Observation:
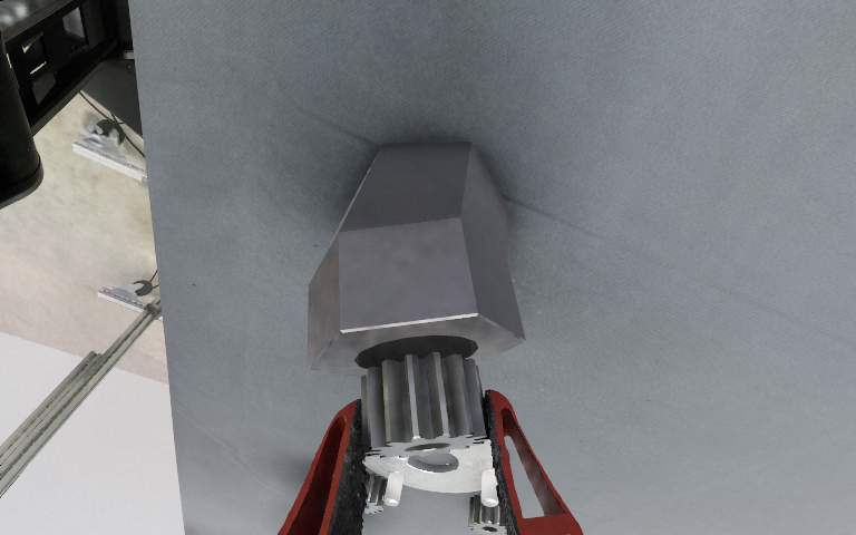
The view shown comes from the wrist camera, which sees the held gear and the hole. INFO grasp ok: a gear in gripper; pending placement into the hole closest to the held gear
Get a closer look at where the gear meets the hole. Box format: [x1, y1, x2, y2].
[320, 280, 520, 480]
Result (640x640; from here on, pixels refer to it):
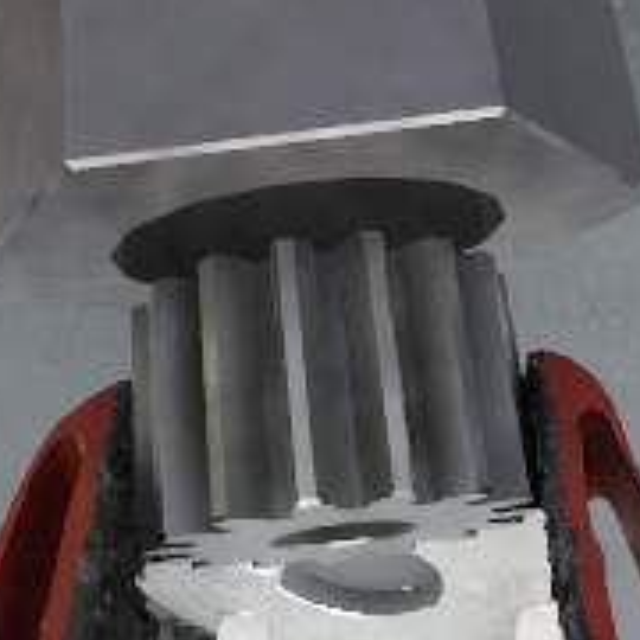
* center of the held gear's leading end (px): (319, 297)
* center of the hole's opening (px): (310, 242)
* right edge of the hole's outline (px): (504, 219)
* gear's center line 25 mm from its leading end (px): (343, 531)
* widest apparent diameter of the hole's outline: 391 px
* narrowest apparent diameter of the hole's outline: 108 px
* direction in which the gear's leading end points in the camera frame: [-0.11, -0.85, 0.52]
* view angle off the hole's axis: 75°
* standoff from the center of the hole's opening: 0.45 cm
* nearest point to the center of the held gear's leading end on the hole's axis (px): (314, 283)
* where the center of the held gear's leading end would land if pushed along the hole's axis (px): (314, 258)
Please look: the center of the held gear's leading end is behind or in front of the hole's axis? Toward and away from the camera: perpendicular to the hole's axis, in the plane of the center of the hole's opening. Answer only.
behind
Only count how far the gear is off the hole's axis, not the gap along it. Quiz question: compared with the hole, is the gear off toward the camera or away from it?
Away from it
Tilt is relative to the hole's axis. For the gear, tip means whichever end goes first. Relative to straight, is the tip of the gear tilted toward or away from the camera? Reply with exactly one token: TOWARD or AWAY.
AWAY
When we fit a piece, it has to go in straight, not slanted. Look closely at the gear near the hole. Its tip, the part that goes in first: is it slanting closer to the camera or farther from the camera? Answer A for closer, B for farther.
B
